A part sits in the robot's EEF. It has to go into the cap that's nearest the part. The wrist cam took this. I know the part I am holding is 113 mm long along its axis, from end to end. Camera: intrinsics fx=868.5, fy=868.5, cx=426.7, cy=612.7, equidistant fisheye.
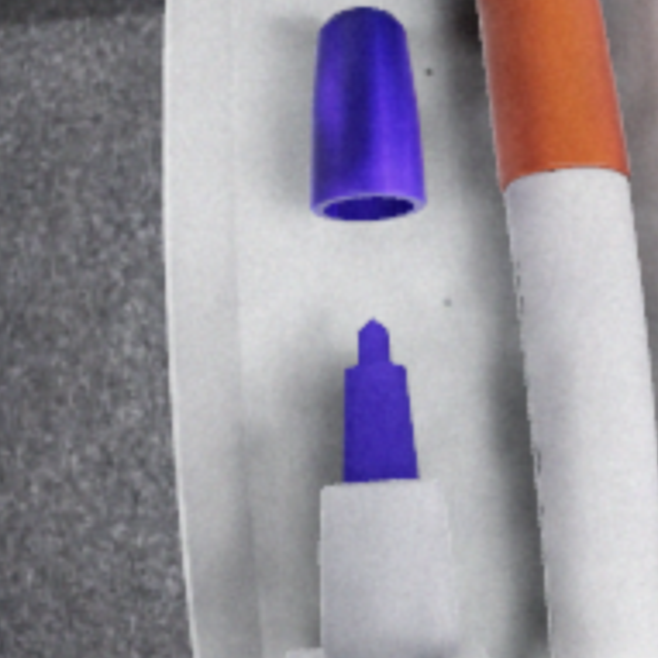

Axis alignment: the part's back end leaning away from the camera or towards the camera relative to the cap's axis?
Towards

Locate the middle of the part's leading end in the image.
(372, 316)

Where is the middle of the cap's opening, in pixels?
(368, 208)

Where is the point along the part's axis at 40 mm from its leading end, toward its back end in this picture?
(390, 623)

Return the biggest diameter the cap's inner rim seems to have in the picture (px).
90 px

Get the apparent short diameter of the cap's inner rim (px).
23 px

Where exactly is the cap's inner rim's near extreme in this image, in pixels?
(368, 196)

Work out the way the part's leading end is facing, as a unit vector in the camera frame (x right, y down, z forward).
[-0.06, -0.99, -0.10]

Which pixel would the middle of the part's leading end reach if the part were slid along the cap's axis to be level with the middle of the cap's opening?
(367, 209)

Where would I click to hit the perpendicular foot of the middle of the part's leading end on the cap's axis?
(373, 316)
